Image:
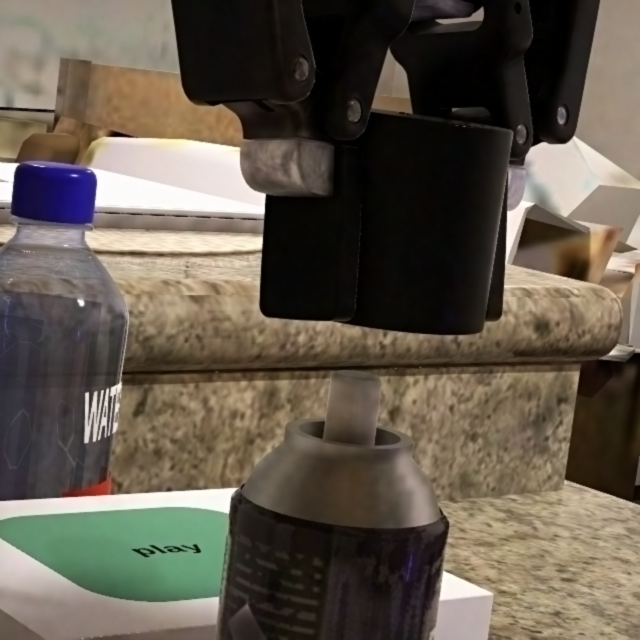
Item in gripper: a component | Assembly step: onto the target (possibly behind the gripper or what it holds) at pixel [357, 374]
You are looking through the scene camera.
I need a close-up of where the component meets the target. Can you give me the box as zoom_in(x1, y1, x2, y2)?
zoom_in(210, 130, 530, 450)
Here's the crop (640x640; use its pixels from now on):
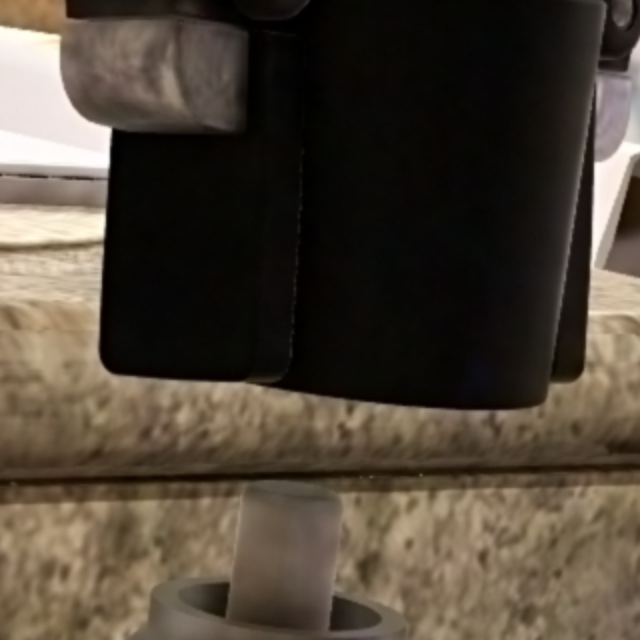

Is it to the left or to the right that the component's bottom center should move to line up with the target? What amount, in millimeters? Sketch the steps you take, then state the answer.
Bottom at (326, 367), target at (294, 488)
Gap along the axis ≈ 14.1 mm
Pushed straight on, it lands at (311, 487)
Its miss has a component of 16.8 px to the right
Scale that way ≈ 8.63 px/mm
Offset = 16.8 / 8.63 = 1.9 mm
=> Left, 1.9 mm

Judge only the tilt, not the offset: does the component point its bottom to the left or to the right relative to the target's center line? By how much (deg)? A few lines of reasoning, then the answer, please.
Bottom at (326, 367)
30 mm back along its center line: (362, 110)
If it were straight, that would be at (358, 110)
The difference has a component of 4.5 px to the right
At about 8.74 px/mm, that's 4.5 / 8.74 = 0.5 mm
Its top leans asin(0.5 / 30) = 1° that way, so its bottom points to the left
=> Left, 1°

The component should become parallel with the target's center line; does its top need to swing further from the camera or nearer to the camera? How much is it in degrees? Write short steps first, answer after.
If it were straight, the component would be seen about 82° from end-on
It's seen about 83° from end-on
Its top leans 83 - 82 = 1° further from the camera, so its bottom points nearer to the camera
=> Nearer, 1°

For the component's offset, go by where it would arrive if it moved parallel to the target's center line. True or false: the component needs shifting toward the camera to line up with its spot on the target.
True

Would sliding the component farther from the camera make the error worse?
Yes
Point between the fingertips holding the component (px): (357, 402)
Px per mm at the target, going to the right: 8.7
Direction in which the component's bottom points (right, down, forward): [-0.14, 0.98, 0.13]
